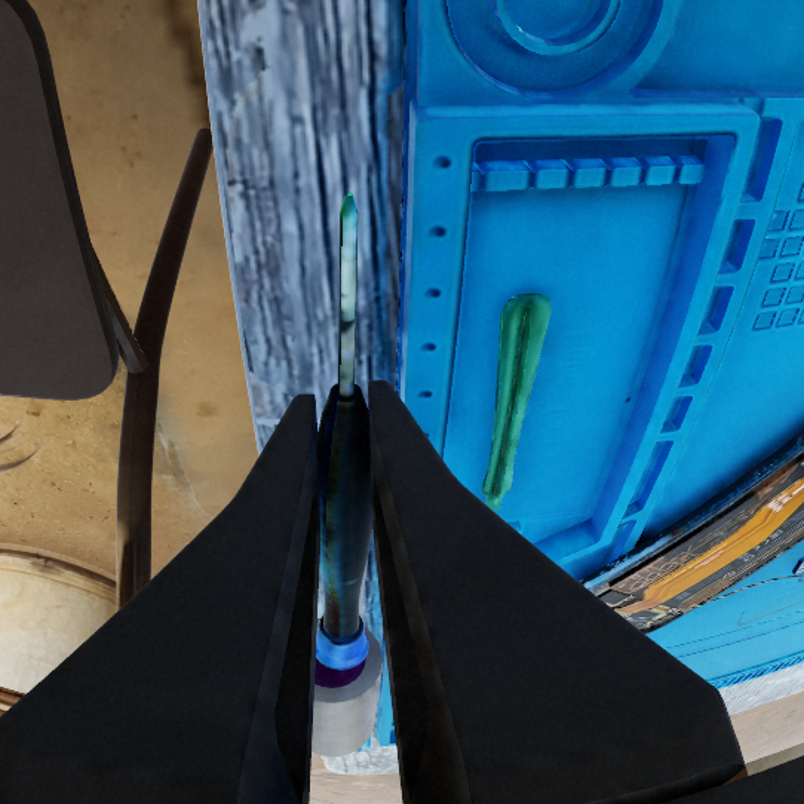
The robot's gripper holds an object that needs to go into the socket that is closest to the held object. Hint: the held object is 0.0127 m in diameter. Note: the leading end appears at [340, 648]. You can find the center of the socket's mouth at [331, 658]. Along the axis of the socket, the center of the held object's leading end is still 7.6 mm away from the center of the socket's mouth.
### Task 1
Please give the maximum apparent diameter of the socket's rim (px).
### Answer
58
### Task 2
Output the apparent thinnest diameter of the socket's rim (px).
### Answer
49
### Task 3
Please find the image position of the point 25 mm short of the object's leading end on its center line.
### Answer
[342, 596]
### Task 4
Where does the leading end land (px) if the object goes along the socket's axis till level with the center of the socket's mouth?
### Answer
[340, 659]
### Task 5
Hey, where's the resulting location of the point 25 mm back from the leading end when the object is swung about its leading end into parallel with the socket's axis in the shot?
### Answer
[341, 604]
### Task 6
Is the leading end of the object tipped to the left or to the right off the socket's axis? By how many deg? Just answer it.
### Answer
0°
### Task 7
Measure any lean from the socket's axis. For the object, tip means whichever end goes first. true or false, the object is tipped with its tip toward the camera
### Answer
true
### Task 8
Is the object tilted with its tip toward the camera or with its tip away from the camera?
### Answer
It's tilted 5° with its tip toward the camera.
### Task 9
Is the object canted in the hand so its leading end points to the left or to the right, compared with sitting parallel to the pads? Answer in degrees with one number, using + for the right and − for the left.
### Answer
-2
